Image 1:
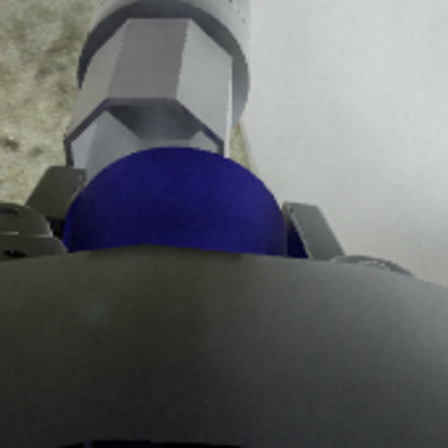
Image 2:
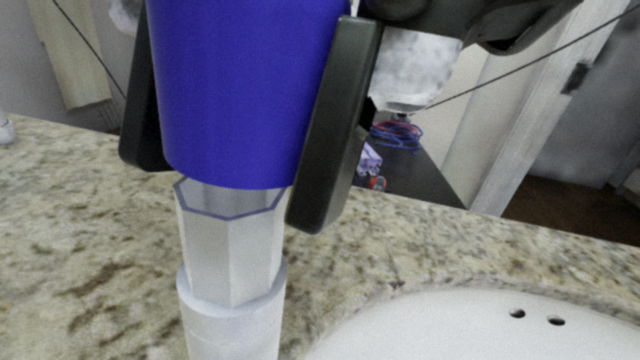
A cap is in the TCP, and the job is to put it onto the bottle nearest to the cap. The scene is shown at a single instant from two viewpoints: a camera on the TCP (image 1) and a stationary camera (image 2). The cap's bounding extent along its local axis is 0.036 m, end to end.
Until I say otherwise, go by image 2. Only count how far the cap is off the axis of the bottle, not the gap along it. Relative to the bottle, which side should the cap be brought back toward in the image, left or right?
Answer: Left
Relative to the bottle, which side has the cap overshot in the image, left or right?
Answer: Right
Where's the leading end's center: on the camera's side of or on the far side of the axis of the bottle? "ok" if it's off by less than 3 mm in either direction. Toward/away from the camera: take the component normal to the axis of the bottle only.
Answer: camera's side
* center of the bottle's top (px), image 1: [145, 171]
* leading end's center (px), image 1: [178, 240]
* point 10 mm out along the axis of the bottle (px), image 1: [139, 203]
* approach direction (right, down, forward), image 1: [0.09, -0.63, 0.77]
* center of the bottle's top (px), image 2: [232, 185]
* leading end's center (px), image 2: [250, 148]
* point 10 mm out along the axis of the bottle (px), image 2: [232, 153]
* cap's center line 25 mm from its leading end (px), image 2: [255, 28]
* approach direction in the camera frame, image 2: [-0.15, 0.85, 0.50]
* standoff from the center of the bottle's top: 15 mm
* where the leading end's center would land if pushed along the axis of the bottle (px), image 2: [249, 199]
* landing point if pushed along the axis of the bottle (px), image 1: [184, 191]
